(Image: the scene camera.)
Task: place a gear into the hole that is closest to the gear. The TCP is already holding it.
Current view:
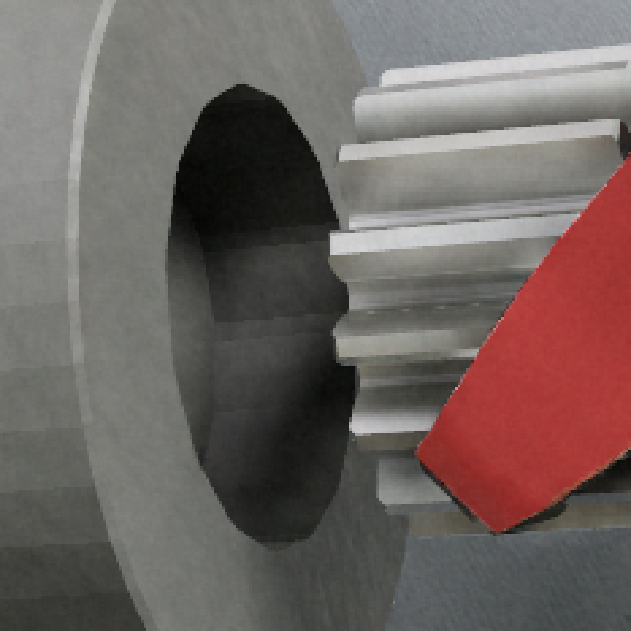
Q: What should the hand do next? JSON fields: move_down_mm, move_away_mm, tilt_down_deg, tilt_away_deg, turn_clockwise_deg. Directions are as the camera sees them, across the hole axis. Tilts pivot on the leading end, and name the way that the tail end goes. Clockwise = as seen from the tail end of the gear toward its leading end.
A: {"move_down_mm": 0.0, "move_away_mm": 0.4, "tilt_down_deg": -1, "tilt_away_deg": -2, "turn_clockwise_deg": 0}
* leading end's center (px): (407, 303)
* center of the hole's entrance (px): (266, 315)
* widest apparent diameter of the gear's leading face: 464 px
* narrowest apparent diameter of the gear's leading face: 149 px
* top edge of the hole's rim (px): (245, 83)
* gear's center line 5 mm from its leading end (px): (460, 299)
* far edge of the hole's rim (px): (353, 308)
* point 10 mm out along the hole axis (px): (367, 306)
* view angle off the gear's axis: 71°
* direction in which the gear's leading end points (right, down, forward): [-0.93, 0.09, 0.37]
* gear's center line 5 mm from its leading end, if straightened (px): (459, 298)
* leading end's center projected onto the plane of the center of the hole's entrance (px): (265, 316)
